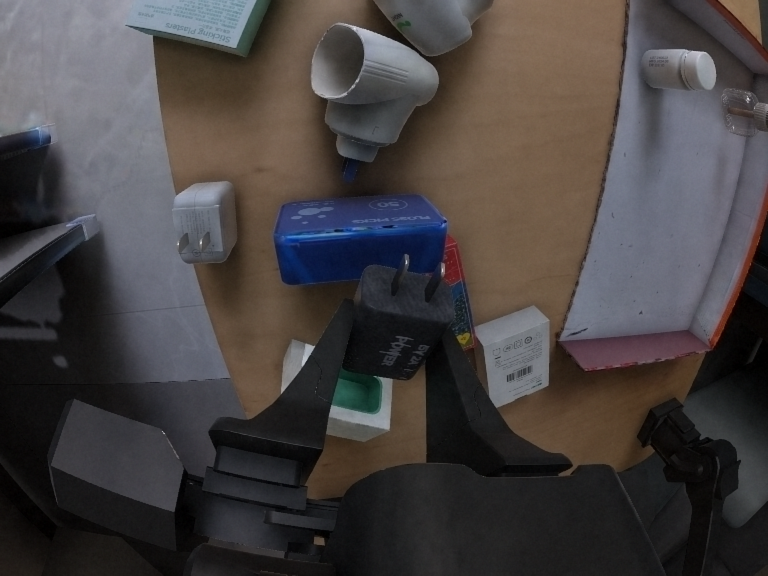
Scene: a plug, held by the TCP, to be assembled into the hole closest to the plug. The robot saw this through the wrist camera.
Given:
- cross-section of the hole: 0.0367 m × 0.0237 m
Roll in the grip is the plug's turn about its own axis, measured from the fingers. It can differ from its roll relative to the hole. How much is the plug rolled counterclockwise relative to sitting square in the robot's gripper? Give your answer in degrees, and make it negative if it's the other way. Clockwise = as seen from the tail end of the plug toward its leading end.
0.9

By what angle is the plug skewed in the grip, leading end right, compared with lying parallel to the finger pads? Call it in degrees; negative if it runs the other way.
0.2

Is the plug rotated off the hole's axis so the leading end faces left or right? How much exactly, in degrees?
right, 11.0°

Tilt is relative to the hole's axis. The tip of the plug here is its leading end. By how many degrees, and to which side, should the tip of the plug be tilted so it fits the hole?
11.0° to the left

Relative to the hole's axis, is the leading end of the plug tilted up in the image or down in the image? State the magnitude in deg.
down, 6.3°

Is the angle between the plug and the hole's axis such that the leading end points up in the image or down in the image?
down

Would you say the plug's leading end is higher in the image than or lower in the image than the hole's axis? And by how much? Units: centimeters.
lower, 0.44 cm

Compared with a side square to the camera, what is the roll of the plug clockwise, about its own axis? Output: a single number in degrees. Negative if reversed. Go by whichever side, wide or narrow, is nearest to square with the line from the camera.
-21.3

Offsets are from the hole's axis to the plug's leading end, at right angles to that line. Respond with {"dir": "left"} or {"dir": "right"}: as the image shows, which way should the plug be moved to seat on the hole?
{"dir": "right"}

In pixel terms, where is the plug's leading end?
[377, 356]

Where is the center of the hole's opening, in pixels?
[351, 389]

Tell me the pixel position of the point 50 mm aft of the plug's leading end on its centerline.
[414, 284]

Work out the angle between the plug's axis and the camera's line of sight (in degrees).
34.6°

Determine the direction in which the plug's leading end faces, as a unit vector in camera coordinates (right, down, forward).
[-0.27, 0.65, 0.71]

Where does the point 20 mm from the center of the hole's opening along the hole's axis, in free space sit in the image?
[365, 377]

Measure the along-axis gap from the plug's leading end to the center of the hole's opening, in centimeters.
5.61 cm

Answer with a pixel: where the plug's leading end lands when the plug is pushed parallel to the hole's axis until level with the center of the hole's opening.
[334, 392]

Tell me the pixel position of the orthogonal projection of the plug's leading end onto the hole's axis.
[397, 352]

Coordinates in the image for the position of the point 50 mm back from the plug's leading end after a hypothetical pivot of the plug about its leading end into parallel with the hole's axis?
[439, 302]
